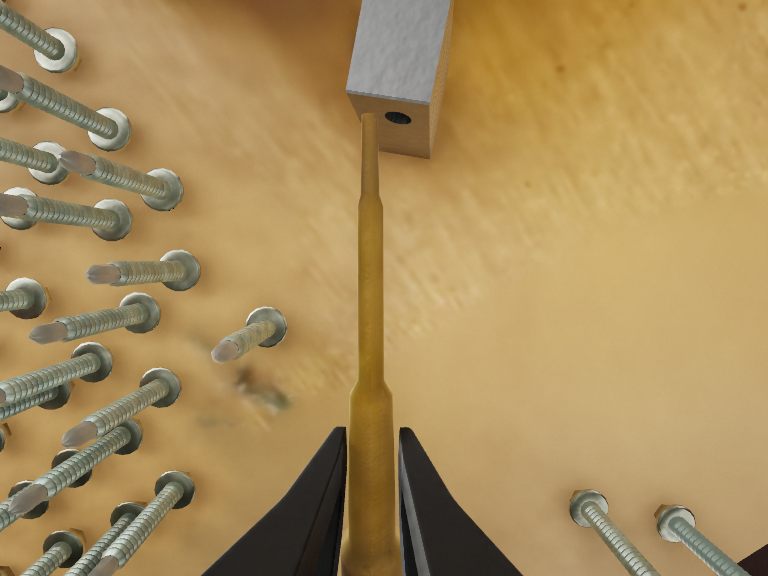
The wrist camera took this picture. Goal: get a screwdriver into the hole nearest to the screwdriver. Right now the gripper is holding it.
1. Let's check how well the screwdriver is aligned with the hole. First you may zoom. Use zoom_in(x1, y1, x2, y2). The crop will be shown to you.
zoom_in(240, 30, 520, 310)
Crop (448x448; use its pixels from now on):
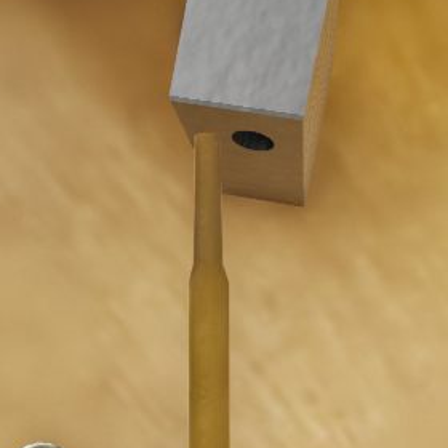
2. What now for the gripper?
Swing the screwdriver's back end 12° left and 5° closer to the camera, pivoting on its leading end. Shift the screwdriver 6.7 mm right and 12.6 mm farther from the camera. Then push it straight in.
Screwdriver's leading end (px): (207, 136)
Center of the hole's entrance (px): (252, 141)
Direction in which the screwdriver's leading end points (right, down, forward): [0.00, -0.98, -0.18]
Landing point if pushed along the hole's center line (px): (215, 95)
